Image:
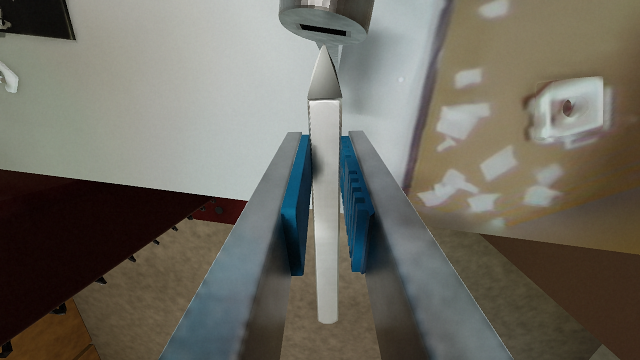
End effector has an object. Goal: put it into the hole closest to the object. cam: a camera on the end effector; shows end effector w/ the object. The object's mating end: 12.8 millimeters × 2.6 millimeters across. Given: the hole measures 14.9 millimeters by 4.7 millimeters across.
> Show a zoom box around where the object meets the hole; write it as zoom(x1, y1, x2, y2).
zoom(210, 0, 410, 200)
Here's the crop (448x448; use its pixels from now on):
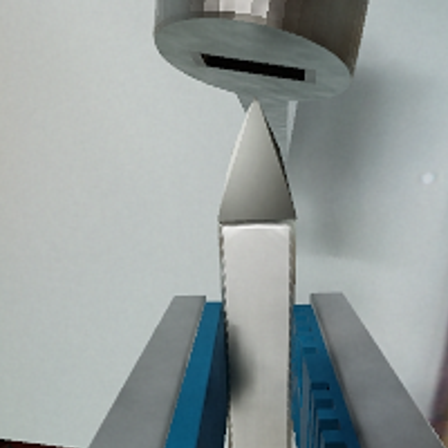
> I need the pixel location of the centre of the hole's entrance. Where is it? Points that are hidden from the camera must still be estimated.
x=253, y=67
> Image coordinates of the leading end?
x=255, y=94
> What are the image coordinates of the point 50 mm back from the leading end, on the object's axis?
x=260, y=406
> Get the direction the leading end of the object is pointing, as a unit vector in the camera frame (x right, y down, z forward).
[-0.03, -0.92, -0.40]
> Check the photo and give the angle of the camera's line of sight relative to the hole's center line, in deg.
73 degrees
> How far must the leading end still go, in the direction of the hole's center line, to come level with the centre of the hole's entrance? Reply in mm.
3 mm
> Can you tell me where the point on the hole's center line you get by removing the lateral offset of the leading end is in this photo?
x=250, y=93
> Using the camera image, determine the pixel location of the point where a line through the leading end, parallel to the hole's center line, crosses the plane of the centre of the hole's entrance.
x=258, y=68
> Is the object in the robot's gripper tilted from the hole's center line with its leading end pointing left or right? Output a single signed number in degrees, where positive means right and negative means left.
-11
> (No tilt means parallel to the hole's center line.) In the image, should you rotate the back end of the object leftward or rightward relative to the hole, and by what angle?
Leftward, 11°
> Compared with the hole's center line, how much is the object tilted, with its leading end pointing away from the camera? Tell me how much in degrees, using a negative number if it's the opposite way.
-3
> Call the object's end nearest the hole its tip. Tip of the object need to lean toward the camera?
No
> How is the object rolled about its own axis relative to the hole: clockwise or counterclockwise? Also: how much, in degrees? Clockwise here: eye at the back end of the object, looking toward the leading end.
Clockwise, 6 degrees
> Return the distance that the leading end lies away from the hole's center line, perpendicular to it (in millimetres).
1 mm
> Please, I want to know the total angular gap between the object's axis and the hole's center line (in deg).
11 degrees
